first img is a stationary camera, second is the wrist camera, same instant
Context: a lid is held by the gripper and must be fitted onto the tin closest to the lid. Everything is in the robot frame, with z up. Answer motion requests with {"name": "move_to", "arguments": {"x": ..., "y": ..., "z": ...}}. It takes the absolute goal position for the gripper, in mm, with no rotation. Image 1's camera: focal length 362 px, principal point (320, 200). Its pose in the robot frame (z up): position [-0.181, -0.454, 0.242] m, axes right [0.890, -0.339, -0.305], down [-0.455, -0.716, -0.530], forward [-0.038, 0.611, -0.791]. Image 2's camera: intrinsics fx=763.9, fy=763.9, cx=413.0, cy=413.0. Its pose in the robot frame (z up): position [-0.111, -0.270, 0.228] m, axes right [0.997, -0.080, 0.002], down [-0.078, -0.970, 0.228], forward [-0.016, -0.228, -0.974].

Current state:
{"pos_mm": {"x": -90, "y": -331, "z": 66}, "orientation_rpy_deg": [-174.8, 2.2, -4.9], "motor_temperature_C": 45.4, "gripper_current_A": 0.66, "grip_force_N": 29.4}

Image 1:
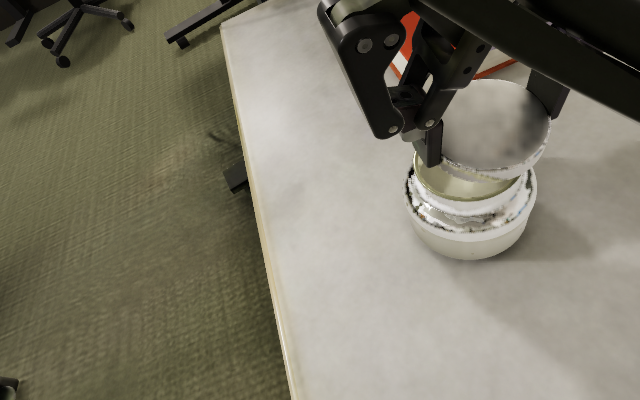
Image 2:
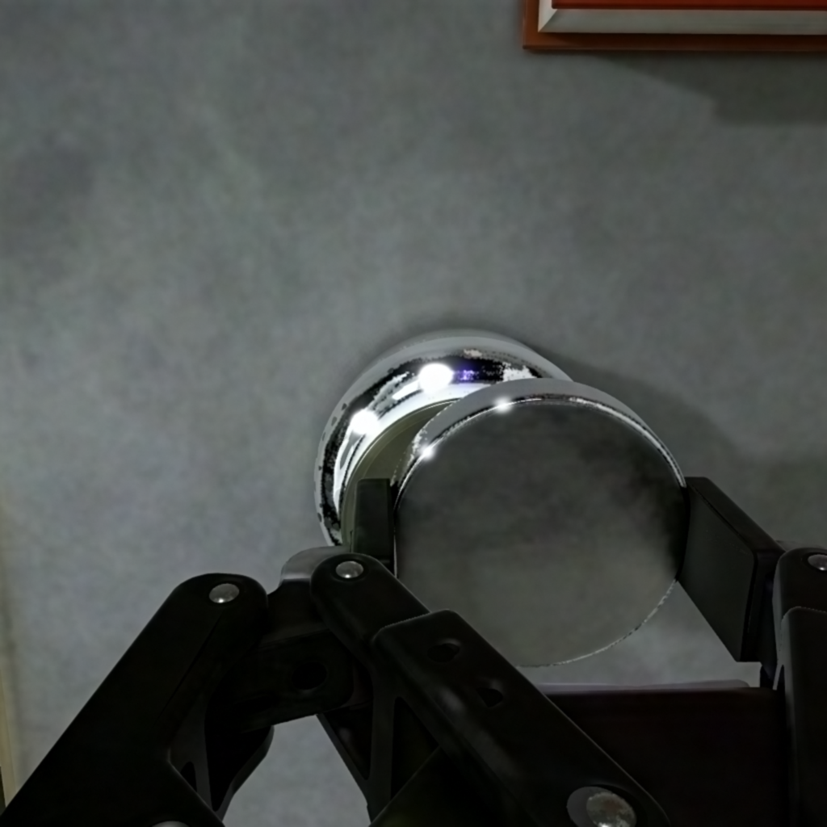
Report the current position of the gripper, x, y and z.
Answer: {"x": -90, "y": -331, "z": 66}

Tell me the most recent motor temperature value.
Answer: 45.4 C

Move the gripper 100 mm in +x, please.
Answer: {"name": "move_to", "arguments": {"x": 10, "y": -331, "z": 66}}

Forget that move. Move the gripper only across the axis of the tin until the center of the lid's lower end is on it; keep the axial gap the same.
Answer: {"name": "move_to", "arguments": {"x": -103, "y": -335, "z": 66}}
